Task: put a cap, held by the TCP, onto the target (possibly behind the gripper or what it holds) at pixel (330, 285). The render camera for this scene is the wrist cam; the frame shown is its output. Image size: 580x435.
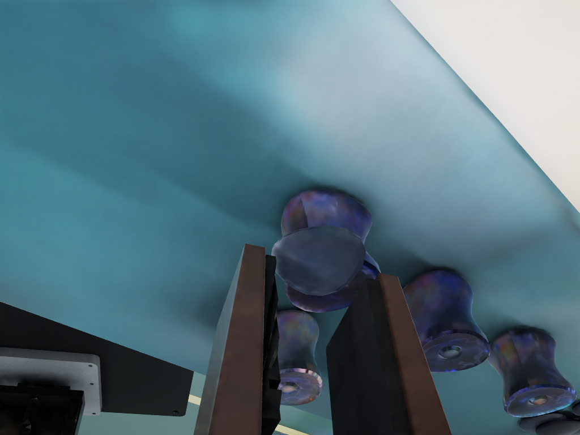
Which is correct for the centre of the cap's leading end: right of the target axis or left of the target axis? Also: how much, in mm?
Left, 2.1 mm

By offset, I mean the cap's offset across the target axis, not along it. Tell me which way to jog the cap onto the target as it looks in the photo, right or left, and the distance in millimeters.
Right, 2.1 millimeters

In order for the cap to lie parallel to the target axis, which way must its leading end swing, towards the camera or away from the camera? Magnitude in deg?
Towards, 7°

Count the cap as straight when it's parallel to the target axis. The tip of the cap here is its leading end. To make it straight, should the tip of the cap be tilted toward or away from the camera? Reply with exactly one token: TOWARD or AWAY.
TOWARD

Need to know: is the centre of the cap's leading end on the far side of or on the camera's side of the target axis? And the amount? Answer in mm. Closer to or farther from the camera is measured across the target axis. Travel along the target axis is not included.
Camera's side, 12.7 mm

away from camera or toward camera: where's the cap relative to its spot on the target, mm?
toward camera, 12.7 mm
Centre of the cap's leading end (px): (318, 258)
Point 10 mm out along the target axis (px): (334, 321)
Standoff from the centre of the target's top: 2.0 mm
